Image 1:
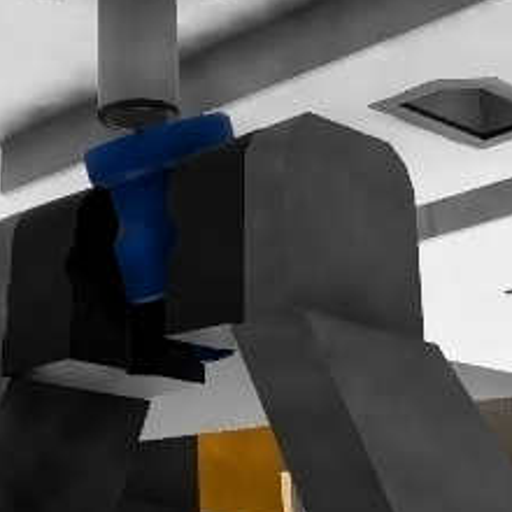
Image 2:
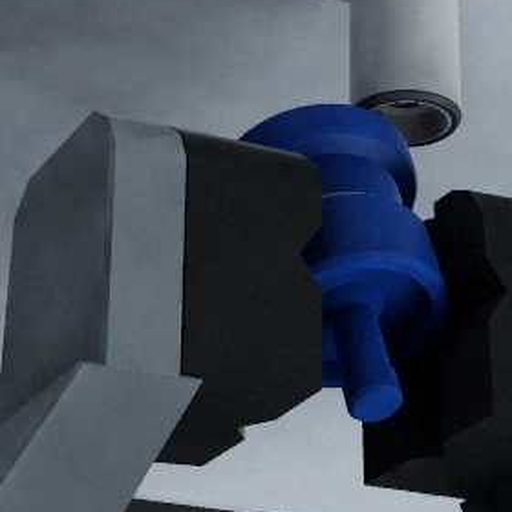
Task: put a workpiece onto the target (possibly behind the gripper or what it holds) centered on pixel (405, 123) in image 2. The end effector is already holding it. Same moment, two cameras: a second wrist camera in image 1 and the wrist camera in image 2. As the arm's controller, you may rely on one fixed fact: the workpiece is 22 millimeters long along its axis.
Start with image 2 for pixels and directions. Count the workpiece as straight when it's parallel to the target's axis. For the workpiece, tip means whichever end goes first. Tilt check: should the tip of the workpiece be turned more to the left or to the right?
right
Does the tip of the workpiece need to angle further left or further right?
Further right
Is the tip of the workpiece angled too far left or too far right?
Too far left
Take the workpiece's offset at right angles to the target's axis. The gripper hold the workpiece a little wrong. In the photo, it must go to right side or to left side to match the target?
Right side
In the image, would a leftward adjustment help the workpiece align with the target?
No
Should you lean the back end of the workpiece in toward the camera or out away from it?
away
